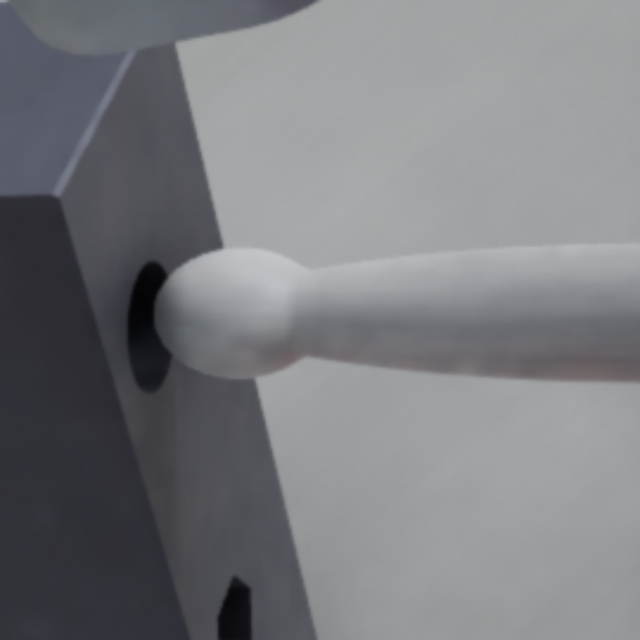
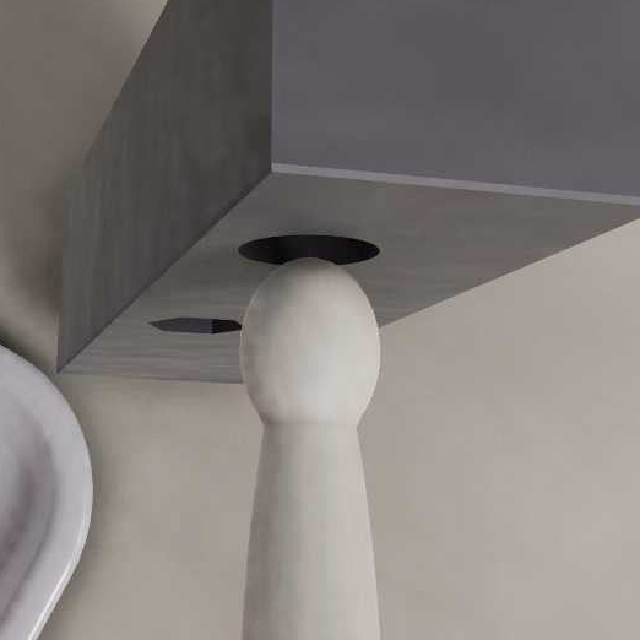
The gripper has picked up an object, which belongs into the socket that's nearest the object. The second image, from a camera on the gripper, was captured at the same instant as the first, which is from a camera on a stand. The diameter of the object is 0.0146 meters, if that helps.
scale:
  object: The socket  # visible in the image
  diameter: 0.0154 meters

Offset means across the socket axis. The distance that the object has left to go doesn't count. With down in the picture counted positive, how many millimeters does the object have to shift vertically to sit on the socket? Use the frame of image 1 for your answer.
1.6 mm

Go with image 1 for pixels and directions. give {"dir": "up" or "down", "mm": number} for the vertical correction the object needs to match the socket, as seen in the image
{"dir": "down", "mm": 1.6}

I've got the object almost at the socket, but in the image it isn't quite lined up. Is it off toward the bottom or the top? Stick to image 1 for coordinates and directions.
top

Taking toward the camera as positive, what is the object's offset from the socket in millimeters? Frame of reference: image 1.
2.5 mm
